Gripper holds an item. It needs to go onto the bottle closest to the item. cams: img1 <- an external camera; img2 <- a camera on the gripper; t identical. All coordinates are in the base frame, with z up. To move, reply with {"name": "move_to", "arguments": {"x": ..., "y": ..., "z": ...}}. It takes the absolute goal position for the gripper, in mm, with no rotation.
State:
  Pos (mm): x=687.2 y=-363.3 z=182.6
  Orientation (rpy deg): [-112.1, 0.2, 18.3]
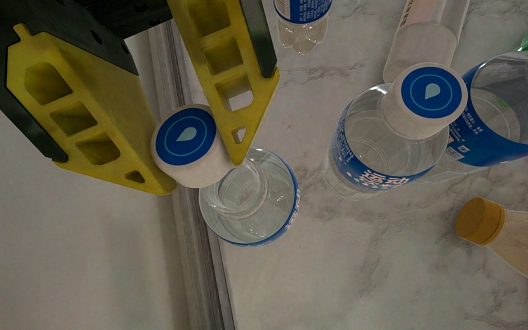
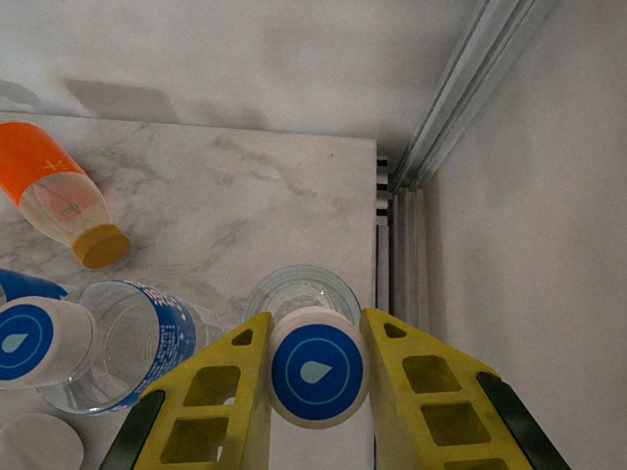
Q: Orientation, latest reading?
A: [-112.1, 0.2, 18.3]
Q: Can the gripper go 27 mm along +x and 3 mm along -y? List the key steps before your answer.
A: Now at x=687.2 y=-363.3 z=182.6
Move by x=27.0 y=-3.0 z=0.0
x: 687.2 + 27.0 = 714.2
y: -363.3 - 3.0 = -366.3
z: 182.6 + 0.0 = 182.6
Answer: {"name": "move_to", "arguments": {"x": 714.2, "y": -366.3, "z": 182.6}}
